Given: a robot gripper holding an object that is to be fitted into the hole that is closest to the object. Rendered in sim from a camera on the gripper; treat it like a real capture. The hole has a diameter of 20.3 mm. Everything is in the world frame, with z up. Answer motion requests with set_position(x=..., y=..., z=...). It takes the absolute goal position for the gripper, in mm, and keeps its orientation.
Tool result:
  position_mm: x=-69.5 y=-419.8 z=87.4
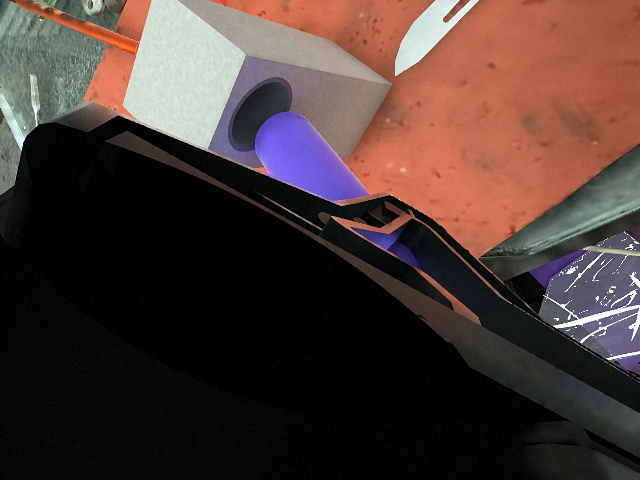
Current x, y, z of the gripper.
x=-69.5 y=-419.8 z=87.4
